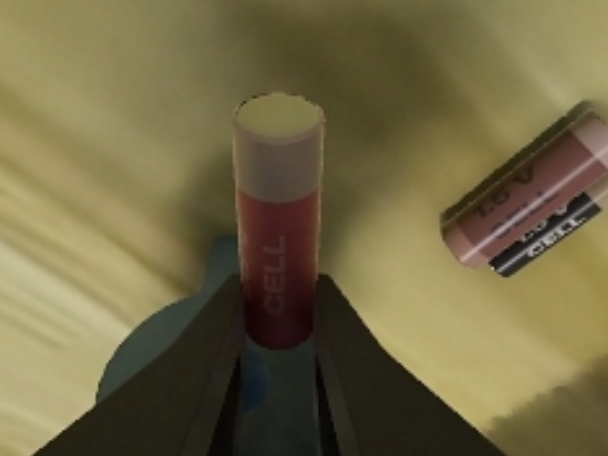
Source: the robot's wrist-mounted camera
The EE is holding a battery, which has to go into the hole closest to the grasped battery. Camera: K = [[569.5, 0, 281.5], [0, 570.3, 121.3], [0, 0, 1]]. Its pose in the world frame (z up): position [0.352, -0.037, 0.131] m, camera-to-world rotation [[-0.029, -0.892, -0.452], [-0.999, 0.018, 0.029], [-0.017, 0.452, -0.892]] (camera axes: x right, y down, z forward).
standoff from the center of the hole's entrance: 13 mm
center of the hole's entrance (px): (230, 379)

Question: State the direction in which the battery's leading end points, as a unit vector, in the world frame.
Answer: [-0.99, 0.03, -0.11]
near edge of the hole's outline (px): (229, 416)
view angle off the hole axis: 39°
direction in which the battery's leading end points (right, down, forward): [0.00, 0.84, 0.54]
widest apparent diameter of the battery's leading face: 69 px
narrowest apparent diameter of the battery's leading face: 58 px

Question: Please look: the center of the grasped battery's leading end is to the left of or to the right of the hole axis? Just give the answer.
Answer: right

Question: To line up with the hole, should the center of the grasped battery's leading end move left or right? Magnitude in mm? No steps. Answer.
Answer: left, 11 mm

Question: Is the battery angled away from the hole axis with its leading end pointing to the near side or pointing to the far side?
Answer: far side

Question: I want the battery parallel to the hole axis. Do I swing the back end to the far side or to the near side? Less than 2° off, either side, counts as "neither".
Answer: far side
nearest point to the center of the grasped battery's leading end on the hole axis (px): (227, 333)
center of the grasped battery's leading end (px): (279, 324)
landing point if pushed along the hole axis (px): (279, 370)
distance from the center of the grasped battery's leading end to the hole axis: 11 mm
